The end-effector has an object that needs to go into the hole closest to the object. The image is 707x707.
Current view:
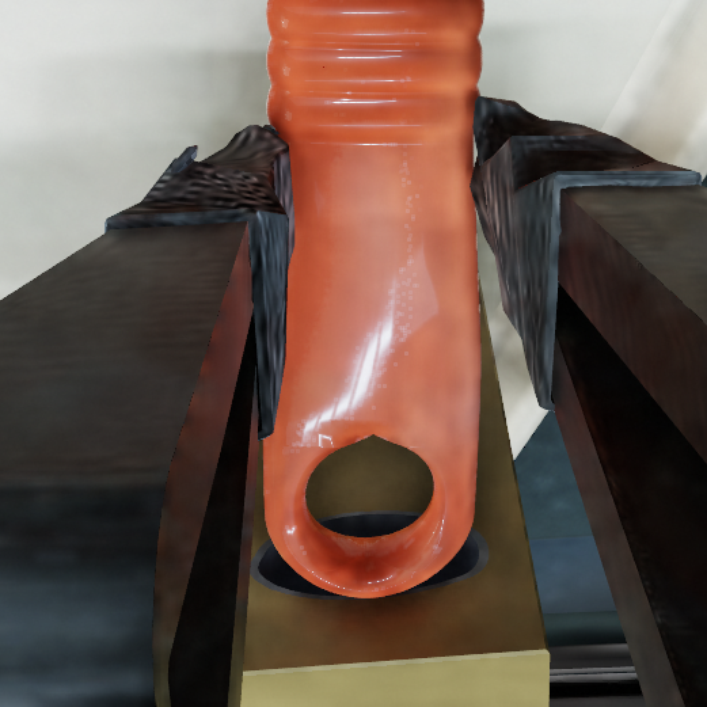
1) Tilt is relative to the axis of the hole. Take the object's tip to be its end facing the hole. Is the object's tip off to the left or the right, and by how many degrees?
The left, 9°
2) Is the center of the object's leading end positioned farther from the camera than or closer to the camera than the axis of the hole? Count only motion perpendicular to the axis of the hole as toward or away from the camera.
closer
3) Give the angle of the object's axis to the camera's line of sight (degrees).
45 degrees
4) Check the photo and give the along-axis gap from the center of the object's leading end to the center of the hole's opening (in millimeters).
3.2 mm
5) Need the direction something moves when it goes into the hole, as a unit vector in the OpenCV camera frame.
[0.13, 0.77, 0.63]
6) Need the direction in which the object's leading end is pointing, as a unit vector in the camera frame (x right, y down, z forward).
[-0.01, 0.92, 0.38]
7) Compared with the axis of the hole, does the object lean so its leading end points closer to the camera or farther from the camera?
closer
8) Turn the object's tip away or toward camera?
away
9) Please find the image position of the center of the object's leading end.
(363, 582)
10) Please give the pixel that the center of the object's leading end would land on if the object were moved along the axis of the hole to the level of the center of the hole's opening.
(365, 595)
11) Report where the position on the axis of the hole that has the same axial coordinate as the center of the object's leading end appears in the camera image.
(365, 540)
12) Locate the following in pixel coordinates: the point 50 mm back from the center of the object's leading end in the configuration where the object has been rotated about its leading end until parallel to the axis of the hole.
(325, 331)
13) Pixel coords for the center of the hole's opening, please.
(367, 553)
